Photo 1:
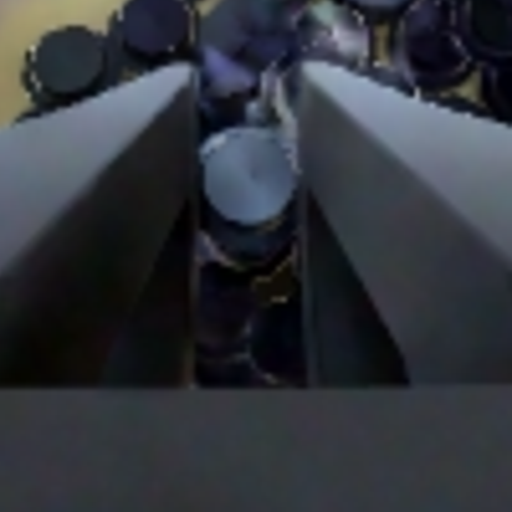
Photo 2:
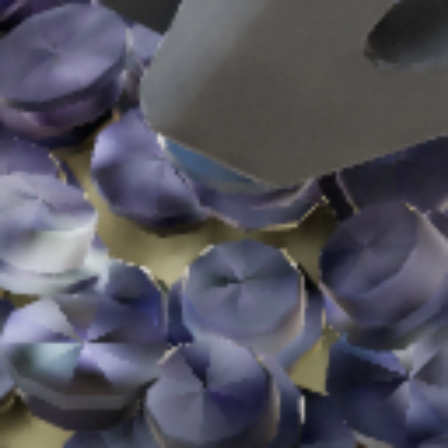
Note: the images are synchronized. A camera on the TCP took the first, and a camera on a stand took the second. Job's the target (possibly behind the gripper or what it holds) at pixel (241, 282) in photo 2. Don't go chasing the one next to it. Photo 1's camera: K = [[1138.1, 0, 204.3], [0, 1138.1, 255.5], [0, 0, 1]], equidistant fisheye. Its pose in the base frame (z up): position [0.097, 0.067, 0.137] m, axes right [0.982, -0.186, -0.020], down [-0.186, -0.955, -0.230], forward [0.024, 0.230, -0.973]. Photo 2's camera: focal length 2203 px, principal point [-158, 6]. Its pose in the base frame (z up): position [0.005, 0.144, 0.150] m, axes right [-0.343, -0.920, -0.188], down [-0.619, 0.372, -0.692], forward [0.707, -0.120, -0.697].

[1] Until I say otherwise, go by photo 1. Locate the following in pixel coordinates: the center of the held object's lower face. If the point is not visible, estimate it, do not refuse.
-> [248, 190]

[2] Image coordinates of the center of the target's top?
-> [244, 222]

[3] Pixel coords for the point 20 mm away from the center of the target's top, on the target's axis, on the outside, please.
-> [247, 171]

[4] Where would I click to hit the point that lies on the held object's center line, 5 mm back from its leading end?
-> [249, 178]

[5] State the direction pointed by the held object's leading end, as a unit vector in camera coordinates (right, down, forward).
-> [0.03, 0.19, 0.98]

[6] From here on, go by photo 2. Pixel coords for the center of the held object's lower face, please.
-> [246, 126]

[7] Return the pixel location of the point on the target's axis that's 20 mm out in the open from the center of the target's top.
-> [224, 118]

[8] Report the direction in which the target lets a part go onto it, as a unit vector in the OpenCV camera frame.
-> [0.19, 0.69, 0.70]

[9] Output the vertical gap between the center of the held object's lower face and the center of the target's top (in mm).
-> 18.4 mm

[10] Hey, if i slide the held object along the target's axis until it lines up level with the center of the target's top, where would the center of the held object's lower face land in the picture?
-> [260, 276]

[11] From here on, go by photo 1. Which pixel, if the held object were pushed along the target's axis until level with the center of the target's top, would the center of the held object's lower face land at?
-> [245, 235]

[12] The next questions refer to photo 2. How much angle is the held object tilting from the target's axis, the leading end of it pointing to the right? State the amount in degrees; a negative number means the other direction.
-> -2
